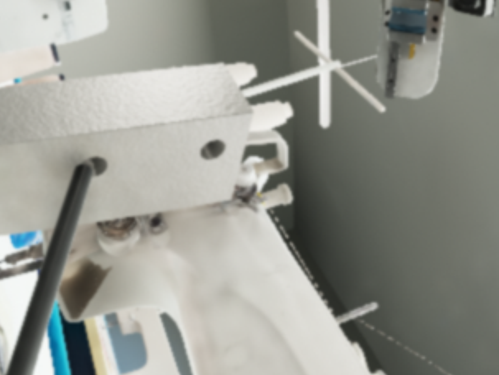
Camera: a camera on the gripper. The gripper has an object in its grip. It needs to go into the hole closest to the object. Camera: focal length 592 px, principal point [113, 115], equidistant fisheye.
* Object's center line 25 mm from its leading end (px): [68, 218]
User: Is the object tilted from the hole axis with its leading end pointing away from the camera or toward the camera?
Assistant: Away
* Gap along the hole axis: 2.3 mm
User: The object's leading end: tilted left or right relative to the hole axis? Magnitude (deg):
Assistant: 21° right
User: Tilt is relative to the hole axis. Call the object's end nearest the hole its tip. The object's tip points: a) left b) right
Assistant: b
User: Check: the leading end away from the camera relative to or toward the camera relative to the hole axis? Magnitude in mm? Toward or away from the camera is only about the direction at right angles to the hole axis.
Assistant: 1.6 mm toward
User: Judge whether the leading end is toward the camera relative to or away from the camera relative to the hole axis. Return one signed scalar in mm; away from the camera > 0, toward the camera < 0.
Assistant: -1.6
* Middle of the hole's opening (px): [93, 167]
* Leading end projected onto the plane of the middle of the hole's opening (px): [82, 167]
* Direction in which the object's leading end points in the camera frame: [0.16, -0.56, 0.81]
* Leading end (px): [83, 171]
